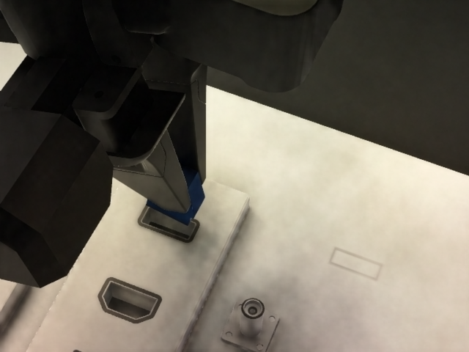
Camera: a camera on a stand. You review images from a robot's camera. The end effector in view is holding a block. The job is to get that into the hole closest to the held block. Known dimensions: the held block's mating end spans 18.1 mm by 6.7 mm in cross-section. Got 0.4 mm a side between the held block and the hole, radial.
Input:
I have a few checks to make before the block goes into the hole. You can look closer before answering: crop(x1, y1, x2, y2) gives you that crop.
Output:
crop(110, 170, 210, 270)
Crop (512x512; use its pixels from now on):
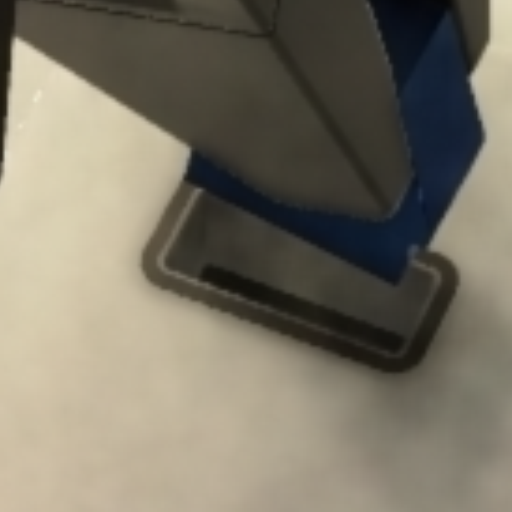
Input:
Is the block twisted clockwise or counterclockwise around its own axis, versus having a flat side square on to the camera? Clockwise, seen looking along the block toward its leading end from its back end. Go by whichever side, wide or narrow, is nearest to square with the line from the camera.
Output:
clockwise
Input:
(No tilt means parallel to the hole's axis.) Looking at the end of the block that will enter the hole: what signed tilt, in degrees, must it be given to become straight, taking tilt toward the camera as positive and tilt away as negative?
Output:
3°
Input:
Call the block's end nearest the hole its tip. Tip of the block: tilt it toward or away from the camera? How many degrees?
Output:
Toward, 3°
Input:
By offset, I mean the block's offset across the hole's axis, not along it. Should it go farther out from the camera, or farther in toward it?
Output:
Farther in toward the camera, 3 mm.
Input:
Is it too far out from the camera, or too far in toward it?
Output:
Too far out from the camera, 3 mm.
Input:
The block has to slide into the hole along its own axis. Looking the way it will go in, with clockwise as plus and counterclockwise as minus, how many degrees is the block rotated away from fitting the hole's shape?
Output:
+2°
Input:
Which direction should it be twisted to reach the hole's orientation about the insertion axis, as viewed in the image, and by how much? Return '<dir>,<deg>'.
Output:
counterclockwise,2
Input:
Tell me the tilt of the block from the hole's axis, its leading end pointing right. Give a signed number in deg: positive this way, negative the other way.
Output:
-9
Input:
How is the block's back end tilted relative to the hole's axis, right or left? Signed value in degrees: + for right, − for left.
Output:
+9
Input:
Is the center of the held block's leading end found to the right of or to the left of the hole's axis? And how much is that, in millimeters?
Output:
right, 1 mm
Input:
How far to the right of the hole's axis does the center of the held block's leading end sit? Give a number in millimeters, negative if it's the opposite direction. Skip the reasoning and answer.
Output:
+1
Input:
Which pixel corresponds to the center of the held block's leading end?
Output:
[309, 199]
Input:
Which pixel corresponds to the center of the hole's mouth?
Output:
[299, 270]
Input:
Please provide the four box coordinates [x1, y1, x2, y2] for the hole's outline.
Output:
[162, 187, 438, 354]
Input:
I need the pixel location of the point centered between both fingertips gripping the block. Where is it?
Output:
[377, 118]
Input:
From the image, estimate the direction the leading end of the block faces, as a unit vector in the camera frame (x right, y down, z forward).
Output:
[-0.20, 0.51, 0.84]
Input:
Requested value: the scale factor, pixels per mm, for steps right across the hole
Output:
13.2
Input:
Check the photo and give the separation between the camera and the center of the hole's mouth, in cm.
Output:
42.5 cm
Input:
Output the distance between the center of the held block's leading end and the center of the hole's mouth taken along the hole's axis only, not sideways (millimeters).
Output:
5 mm
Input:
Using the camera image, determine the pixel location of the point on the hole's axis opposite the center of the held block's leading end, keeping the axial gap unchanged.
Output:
[299, 234]
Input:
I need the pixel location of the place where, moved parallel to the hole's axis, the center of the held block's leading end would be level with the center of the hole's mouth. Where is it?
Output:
[309, 236]
